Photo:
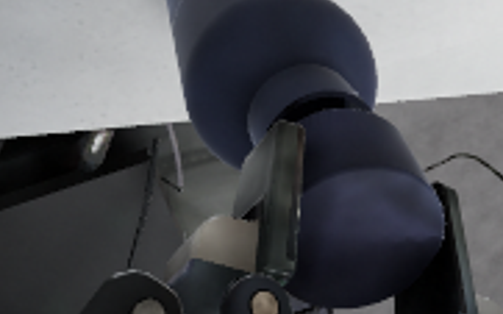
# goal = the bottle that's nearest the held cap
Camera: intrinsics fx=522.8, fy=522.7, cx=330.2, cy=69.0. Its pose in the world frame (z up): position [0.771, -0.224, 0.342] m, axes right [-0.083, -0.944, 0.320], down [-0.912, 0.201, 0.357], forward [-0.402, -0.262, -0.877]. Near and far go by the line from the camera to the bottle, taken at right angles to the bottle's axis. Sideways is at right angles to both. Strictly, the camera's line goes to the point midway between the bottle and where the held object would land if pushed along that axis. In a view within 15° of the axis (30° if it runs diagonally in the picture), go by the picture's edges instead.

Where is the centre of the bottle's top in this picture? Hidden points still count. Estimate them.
(322, 147)
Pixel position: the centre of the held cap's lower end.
(336, 174)
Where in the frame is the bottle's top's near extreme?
(293, 100)
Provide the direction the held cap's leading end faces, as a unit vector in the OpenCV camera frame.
[-0.18, -0.41, 0.90]
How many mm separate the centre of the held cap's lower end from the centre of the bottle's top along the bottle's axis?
12.3 mm
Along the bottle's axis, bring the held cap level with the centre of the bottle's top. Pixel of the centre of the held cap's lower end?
(322, 152)
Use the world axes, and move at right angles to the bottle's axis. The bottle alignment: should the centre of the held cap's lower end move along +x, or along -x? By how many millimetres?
+x, 1.8 mm
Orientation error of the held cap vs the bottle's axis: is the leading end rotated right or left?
Right
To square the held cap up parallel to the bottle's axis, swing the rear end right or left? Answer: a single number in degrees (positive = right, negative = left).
9
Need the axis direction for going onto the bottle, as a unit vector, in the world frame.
[0.00, 0.00, -1.00]
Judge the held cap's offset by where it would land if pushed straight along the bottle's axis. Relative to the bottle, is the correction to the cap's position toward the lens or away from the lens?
Toward the lens
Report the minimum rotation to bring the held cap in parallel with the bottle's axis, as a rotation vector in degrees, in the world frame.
[9, 2, 0]
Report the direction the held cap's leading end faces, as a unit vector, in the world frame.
[0.03, -0.15, -0.99]
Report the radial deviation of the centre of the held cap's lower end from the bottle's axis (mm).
1.8 mm
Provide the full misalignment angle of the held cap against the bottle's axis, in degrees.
9°
